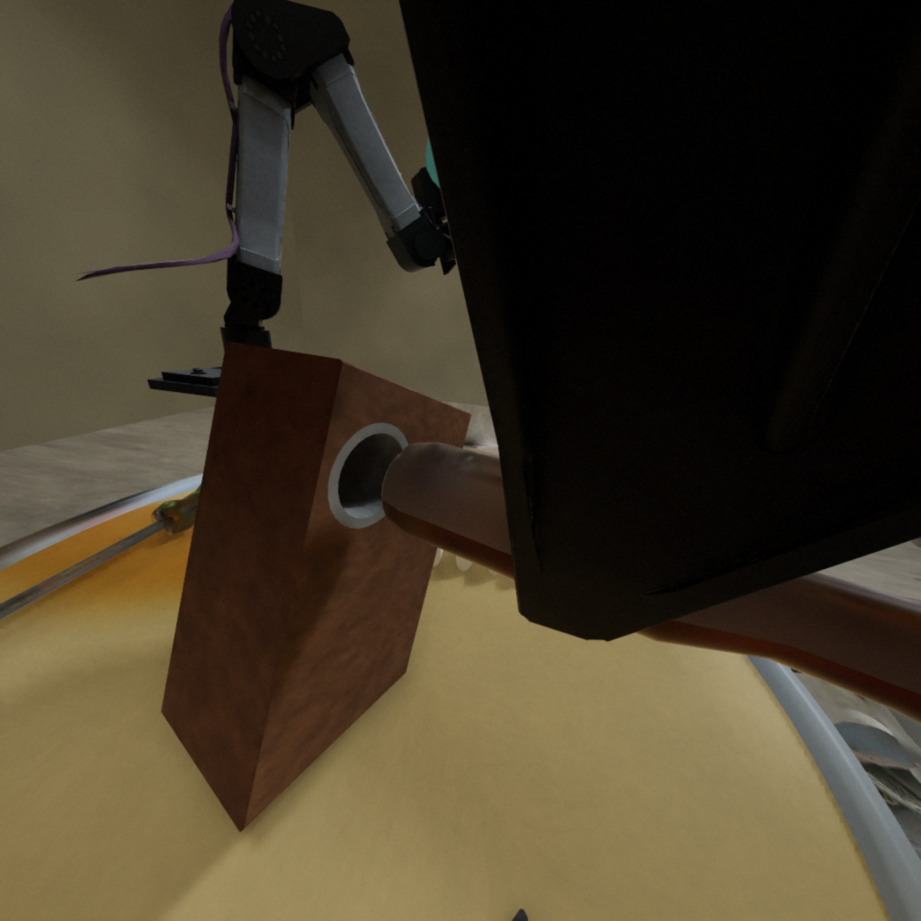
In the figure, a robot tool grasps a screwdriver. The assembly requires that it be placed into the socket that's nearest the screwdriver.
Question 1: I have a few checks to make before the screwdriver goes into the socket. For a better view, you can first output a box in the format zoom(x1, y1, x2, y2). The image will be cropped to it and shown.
zoom(310, 370, 530, 590)
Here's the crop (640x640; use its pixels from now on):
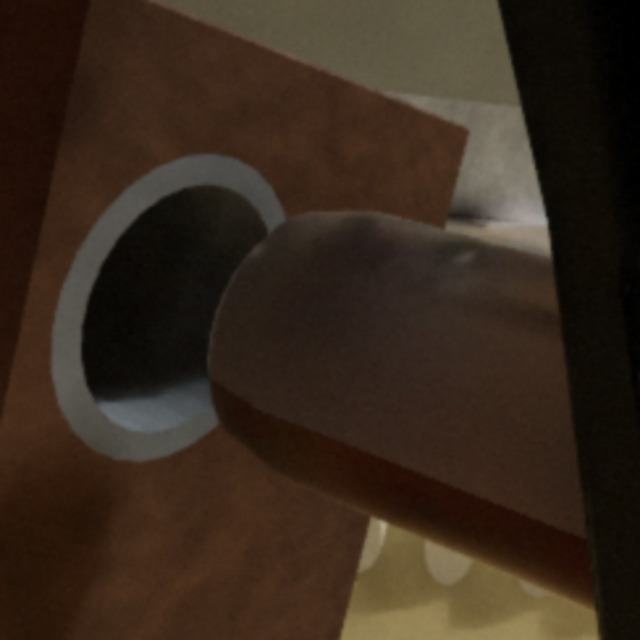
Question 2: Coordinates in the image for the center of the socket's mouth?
(189, 309)
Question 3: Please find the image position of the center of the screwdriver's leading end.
(274, 322)
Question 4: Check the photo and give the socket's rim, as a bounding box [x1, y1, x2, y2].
[81, 184, 274, 432]
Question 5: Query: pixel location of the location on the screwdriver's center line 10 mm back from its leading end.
(385, 361)
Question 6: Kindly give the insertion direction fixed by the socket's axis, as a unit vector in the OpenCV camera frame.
[-0.86, -0.26, 0.45]
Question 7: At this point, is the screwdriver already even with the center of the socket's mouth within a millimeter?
no
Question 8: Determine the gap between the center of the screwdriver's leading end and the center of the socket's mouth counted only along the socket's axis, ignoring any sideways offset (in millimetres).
10
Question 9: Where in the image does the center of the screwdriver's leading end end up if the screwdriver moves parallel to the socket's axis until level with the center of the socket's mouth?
(183, 288)
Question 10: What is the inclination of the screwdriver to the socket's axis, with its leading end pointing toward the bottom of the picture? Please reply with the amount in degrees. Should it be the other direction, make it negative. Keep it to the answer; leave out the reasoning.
1
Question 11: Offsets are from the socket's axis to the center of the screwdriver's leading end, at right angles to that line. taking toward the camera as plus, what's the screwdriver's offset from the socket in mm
+2 mm
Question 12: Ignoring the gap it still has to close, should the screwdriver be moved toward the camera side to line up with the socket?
No
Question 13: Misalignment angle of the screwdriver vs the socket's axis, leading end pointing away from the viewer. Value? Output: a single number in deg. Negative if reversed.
-3
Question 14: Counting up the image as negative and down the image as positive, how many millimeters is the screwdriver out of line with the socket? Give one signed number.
-1 mm
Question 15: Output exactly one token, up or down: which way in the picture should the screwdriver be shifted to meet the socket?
down
